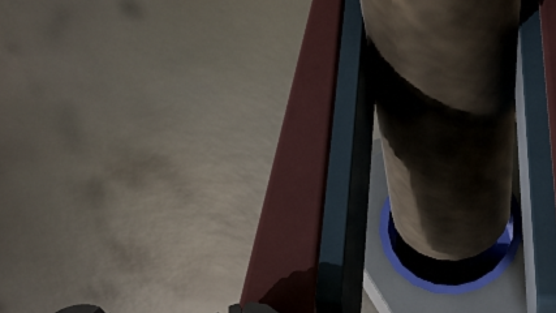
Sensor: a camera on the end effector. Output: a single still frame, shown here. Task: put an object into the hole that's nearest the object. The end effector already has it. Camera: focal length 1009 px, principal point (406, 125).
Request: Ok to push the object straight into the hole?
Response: No. Tilt the object's rear end 6° toward the viewer, pivoting on its leading end. Shift the object 1.7 mm toward the viewer. Then guide it straight in.

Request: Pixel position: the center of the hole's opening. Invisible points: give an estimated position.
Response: (450, 224)

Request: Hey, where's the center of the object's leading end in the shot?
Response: (451, 209)

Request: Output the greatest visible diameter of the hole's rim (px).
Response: 125 px

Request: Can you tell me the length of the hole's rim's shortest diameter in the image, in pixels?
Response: 117 px

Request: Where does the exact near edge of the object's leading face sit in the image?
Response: (456, 262)

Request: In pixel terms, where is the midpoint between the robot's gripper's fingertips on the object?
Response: (443, 19)

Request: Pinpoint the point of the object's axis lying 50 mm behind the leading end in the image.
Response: (444, 68)

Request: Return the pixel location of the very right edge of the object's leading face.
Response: (508, 204)

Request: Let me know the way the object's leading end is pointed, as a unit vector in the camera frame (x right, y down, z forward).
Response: [0.06, 0.52, 0.85]

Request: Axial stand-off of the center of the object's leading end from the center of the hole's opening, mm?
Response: 3.8 mm

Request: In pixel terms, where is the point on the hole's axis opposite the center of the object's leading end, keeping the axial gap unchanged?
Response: (449, 218)

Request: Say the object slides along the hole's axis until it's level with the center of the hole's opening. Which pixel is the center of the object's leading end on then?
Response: (451, 216)

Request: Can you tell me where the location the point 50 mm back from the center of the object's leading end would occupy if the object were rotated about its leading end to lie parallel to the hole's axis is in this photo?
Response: (439, 95)
